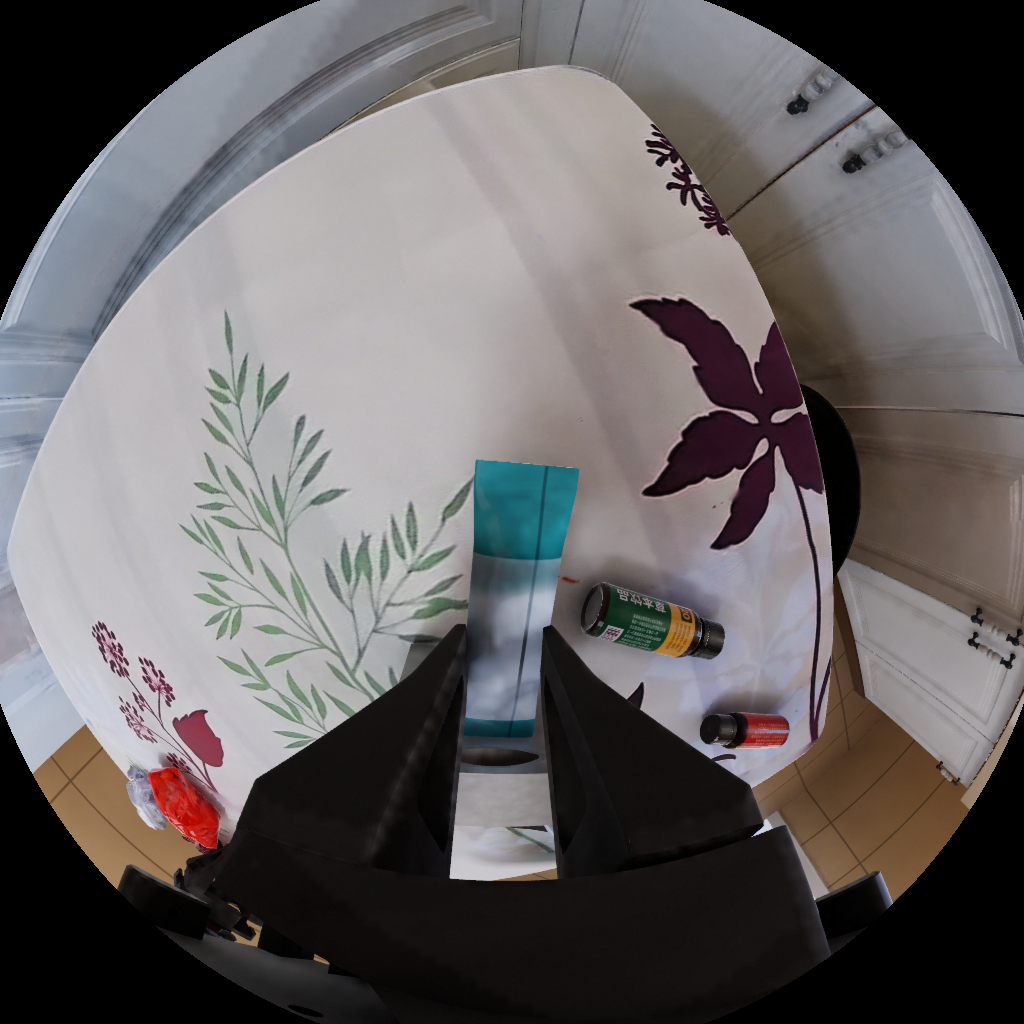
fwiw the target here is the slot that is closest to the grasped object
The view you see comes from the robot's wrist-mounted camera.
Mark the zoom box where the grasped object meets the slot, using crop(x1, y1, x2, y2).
crop(280, 480, 670, 870)
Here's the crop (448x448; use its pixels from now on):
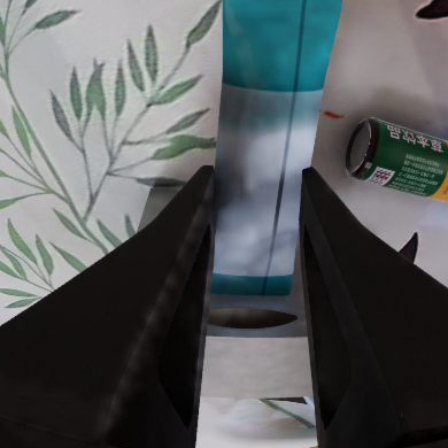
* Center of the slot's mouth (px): (245, 318)
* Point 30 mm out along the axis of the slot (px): (252, 242)
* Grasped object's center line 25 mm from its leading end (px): (255, 237)
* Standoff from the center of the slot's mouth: 0.8 mm
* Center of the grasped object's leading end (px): (247, 294)
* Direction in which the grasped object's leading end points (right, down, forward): [-0.10, 0.96, 0.27]
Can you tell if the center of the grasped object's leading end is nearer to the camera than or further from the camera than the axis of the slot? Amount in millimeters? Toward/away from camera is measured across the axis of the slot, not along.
9.5 mm further
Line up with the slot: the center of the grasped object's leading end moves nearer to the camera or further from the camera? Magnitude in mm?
9.5 mm nearer
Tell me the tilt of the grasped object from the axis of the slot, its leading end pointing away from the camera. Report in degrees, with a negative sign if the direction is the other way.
4
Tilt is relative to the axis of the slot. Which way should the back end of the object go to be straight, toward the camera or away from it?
Away from the camera, by 4°.
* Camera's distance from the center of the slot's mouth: 13.3 cm
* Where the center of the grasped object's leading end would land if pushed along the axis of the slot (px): (247, 296)
